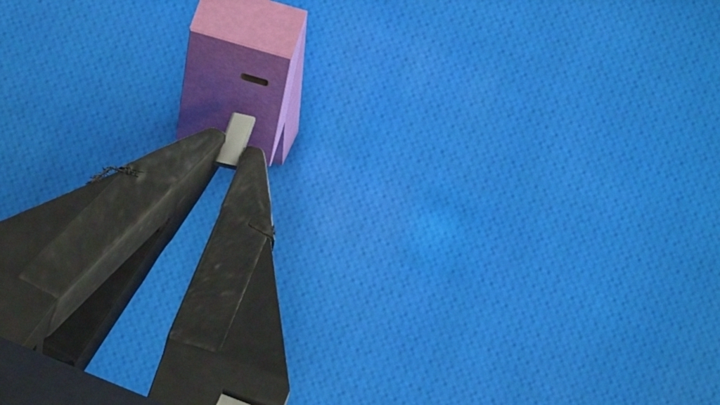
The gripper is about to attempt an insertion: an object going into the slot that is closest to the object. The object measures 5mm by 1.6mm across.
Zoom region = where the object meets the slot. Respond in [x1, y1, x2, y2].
[150, 40, 320, 210]
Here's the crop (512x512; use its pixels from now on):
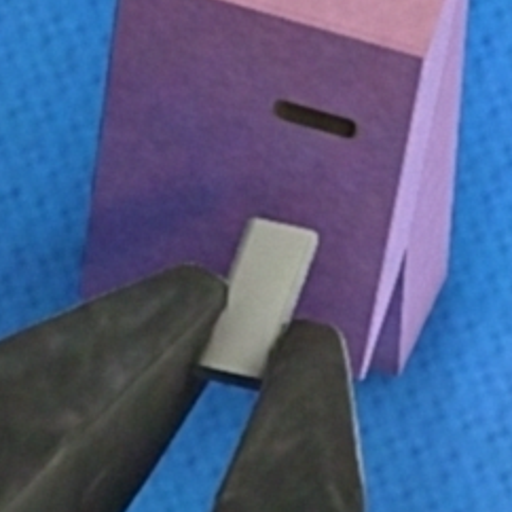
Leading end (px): [282, 231]
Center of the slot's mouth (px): [316, 119]
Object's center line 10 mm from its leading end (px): [241, 343]
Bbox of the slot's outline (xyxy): [276, 101, 355, 137]
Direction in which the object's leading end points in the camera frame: [0.25, -0.79, 0.56]
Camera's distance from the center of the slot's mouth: 48.5 cm
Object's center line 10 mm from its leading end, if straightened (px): [244, 345]
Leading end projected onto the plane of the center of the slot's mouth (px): [312, 144]
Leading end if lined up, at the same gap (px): [286, 206]
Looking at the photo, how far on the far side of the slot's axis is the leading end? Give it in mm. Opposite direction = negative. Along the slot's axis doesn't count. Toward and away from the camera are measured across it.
+3
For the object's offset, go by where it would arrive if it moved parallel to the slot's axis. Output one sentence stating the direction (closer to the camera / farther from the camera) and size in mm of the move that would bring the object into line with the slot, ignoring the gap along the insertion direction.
Move it 3 mm closer to the camera.
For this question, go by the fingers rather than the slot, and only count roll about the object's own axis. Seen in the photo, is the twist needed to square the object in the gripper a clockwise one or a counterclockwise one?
It's a clockwise twist.
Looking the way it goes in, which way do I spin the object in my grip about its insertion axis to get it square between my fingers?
Clockwise
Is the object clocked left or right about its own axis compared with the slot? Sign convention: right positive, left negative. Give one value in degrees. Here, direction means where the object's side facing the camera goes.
-7
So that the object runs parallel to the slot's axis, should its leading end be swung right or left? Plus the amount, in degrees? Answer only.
1° left
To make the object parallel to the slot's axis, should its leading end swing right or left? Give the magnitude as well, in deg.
1° left
